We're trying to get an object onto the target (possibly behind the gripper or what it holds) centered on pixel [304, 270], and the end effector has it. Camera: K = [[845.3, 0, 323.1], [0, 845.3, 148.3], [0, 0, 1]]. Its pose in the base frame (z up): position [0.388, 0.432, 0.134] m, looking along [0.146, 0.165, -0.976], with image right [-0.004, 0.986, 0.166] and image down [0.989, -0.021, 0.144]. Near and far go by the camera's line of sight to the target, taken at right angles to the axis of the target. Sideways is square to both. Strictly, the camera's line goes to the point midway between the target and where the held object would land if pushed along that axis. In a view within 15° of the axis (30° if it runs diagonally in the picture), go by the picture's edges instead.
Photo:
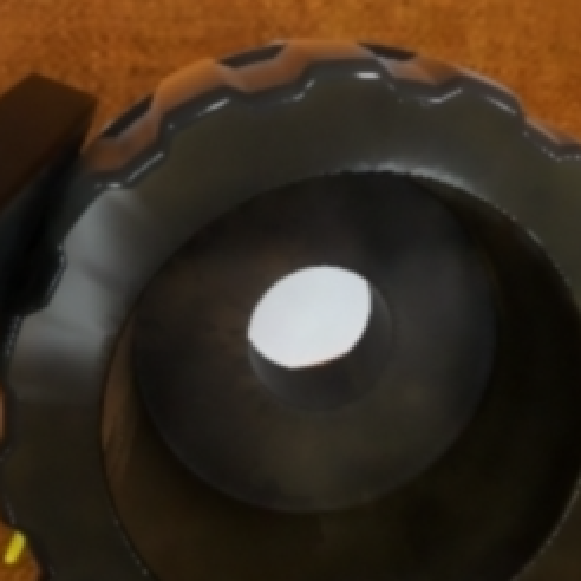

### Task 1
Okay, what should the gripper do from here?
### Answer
Shift the object 1.5 mm right and 2.5 mm closer to the camera. Then push it straight on.

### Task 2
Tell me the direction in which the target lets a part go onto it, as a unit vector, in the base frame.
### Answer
[0.00, 0.00, -1.00]

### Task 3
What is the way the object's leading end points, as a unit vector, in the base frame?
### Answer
[0.02, 0.01, -1.00]

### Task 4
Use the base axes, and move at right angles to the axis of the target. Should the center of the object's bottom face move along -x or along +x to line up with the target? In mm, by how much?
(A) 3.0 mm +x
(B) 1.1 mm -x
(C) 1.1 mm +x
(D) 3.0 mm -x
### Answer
D

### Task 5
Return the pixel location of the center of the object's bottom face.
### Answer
(305, 303)

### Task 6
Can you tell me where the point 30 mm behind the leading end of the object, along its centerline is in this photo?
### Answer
(355, 413)

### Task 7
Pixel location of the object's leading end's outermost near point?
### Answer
(191, 63)

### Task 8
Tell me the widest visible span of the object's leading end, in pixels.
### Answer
526 px

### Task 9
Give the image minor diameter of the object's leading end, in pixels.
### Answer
497 px

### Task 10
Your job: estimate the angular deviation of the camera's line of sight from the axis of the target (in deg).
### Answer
18.5°

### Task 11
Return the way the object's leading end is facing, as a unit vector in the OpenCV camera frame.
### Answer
[-0.16, -0.12, 0.98]

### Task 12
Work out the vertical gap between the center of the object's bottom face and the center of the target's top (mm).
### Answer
3.3 mm

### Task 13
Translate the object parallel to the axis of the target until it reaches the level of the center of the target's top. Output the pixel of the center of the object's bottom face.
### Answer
(301, 294)
